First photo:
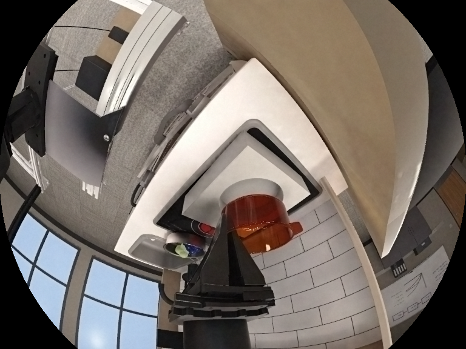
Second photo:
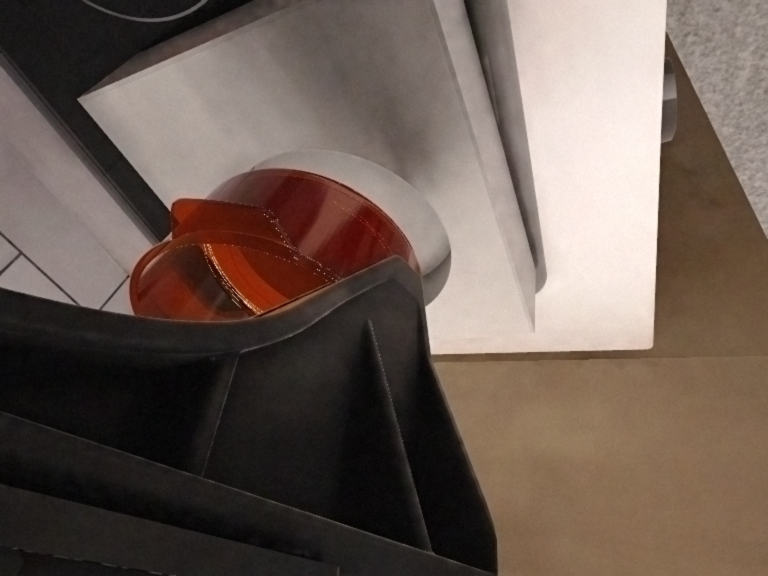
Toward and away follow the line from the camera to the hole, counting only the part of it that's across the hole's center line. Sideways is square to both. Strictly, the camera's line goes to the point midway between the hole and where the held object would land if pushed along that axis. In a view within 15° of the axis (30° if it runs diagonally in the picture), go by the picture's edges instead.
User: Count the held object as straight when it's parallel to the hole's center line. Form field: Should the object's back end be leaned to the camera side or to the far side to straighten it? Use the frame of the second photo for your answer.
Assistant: The back end should be leaned 2° to the far side.
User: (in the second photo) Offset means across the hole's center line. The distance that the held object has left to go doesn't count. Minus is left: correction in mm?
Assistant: 7 mm
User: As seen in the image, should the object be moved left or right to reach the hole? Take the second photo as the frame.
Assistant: Right
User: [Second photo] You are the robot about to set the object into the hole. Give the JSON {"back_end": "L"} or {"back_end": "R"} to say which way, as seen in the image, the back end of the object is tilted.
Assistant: {"back_end": "L"}
